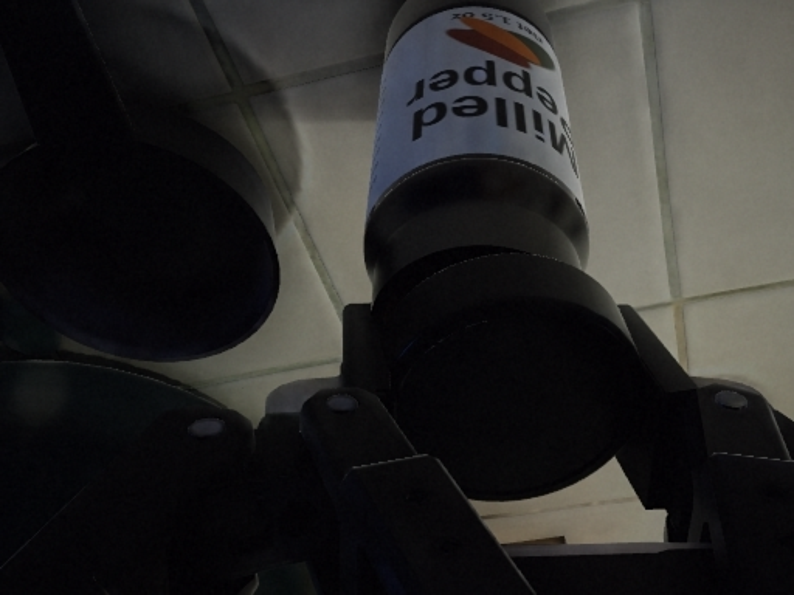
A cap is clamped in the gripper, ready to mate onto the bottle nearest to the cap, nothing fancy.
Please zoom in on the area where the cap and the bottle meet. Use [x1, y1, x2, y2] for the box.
[290, 50, 780, 540]
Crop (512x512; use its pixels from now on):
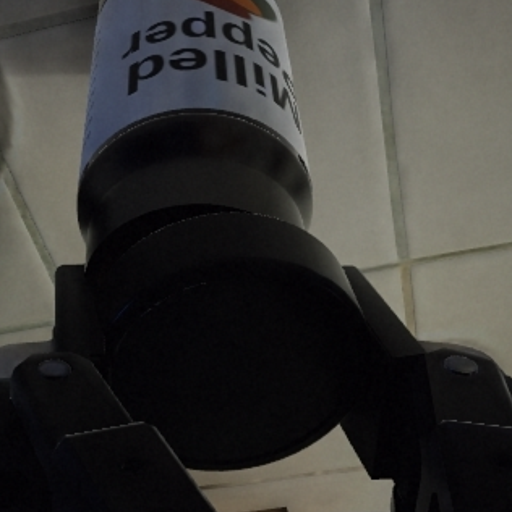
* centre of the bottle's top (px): [196, 290]
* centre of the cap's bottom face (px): [219, 322]
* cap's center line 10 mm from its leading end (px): [228, 361]
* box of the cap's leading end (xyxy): [88, 210, 350, 417]
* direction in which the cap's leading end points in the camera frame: [-0.05, -0.57, 0.82]
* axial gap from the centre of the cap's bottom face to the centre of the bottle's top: 6.5 mm
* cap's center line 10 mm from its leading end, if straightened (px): [222, 367]
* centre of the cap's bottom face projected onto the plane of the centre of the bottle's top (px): [218, 294]
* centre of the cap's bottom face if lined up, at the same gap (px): [197, 318]
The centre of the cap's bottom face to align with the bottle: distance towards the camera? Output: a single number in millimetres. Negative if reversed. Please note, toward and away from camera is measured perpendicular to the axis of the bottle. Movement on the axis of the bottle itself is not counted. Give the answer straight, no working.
1.2
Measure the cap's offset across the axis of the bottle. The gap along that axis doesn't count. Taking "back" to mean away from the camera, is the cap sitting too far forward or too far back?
too far back
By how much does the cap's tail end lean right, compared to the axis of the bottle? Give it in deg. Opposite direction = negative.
6
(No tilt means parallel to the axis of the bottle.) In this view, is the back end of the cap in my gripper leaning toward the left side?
No
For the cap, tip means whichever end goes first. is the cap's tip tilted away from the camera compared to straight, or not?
yes
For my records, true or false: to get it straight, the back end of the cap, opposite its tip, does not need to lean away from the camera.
False
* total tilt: 10 deg
